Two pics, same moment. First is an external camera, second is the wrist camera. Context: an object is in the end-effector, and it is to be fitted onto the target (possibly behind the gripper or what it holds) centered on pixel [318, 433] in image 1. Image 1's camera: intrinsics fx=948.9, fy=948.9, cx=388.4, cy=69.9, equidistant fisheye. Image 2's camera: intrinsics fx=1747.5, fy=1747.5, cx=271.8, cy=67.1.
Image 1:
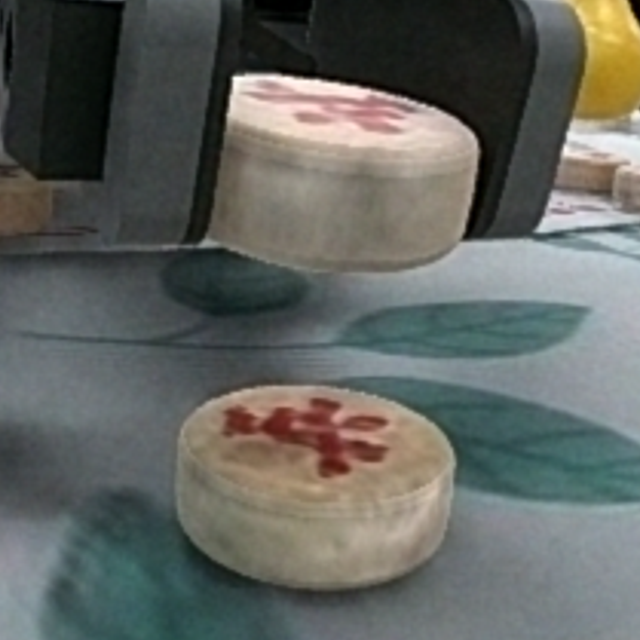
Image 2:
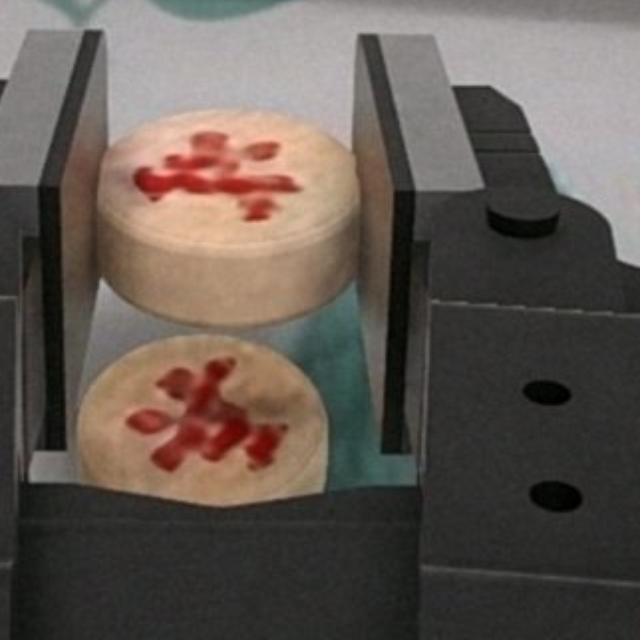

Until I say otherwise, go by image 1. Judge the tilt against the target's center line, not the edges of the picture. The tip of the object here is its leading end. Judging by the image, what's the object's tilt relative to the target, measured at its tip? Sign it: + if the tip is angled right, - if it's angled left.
-3°
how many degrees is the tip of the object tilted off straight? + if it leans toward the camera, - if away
-7°
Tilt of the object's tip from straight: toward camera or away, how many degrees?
Away, 7°
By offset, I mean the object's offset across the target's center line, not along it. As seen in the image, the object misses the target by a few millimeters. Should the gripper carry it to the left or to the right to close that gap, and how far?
To the right, 2.0 mm
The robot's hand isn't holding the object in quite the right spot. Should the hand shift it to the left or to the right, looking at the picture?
It should shift it to the right.
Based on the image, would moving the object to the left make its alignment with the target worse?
Yes
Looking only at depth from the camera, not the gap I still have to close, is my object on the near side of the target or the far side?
It's on the near side.
